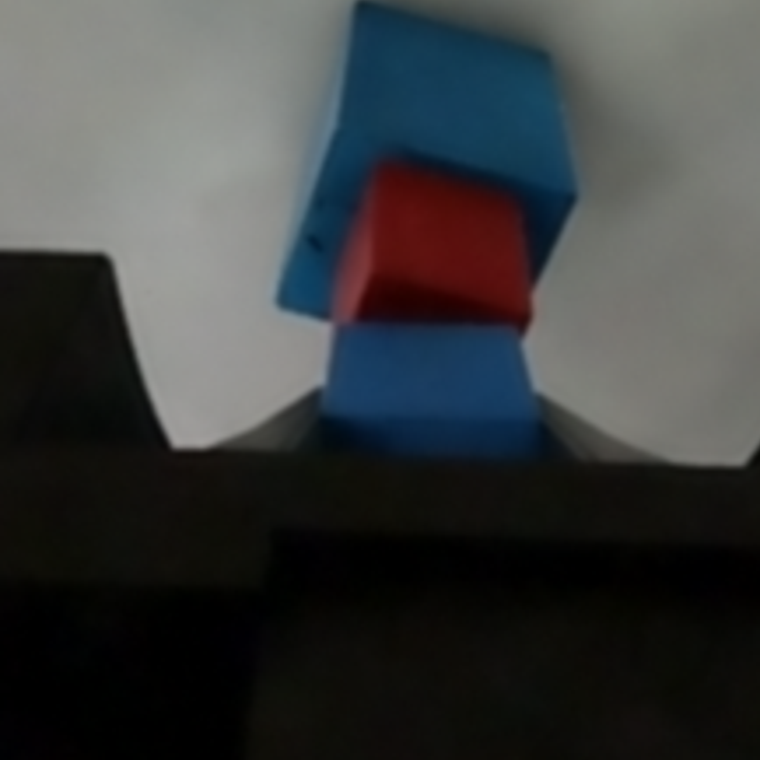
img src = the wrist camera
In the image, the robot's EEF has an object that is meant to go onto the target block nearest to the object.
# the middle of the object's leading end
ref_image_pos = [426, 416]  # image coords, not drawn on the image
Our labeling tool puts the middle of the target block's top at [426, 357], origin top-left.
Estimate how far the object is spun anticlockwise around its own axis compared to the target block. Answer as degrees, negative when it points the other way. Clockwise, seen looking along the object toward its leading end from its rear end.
+18
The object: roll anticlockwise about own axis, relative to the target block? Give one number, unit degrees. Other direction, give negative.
+18
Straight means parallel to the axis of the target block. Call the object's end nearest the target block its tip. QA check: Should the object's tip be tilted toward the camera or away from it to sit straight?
The tip should be tilted 25° toward the camera.
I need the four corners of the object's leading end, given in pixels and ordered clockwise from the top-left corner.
[334, 320], [517, 324], [520, 514], [334, 509]
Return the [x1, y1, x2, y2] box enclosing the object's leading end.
[334, 320, 520, 514]
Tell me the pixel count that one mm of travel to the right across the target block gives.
5.9
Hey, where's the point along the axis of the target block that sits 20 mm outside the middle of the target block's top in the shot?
[426, 471]
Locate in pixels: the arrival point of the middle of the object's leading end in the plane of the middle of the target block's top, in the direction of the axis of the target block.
[426, 358]
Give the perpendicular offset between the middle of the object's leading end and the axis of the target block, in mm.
0.2 mm
